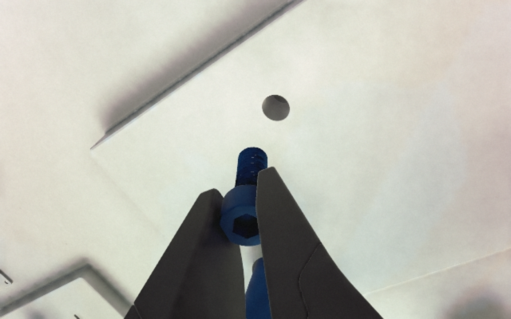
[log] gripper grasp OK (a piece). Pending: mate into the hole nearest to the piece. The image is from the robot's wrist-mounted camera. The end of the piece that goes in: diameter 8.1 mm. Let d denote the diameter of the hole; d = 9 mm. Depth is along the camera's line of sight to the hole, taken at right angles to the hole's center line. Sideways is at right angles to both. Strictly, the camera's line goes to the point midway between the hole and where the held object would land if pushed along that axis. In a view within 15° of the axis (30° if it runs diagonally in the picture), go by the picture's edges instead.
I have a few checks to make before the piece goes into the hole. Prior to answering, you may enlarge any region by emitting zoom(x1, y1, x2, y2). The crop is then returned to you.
zoom(120, 50, 320, 250)
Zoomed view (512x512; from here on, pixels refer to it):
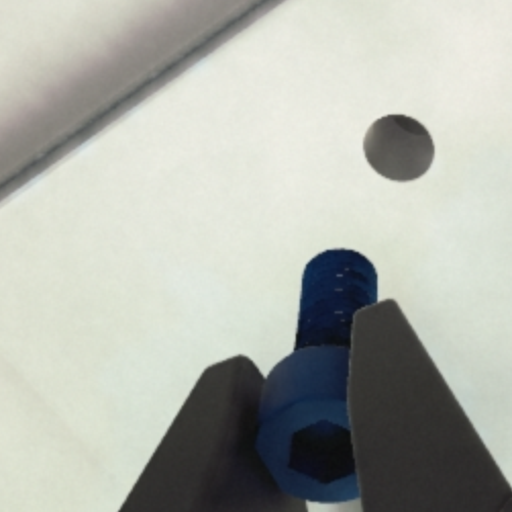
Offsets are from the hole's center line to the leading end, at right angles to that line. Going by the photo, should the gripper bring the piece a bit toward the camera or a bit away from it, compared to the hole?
A bit toward the camera, 1.5 mm.
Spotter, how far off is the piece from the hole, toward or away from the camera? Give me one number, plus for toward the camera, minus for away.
-1.5 mm
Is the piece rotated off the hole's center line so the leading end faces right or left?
left
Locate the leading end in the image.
(340, 277)
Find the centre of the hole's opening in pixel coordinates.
(398, 148)
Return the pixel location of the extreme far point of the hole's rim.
(384, 176)
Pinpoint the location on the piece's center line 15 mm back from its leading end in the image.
(332, 362)
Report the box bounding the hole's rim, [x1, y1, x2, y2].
[363, 115, 433, 181]
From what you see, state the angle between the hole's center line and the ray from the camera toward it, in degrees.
28
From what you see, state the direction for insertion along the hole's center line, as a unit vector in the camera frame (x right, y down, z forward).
[0.25, -0.51, 0.82]
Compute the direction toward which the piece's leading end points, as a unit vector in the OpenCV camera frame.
[0.05, -0.55, 0.83]
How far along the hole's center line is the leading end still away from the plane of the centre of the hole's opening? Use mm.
29.2 mm
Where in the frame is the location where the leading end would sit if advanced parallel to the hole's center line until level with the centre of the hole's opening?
(398, 159)
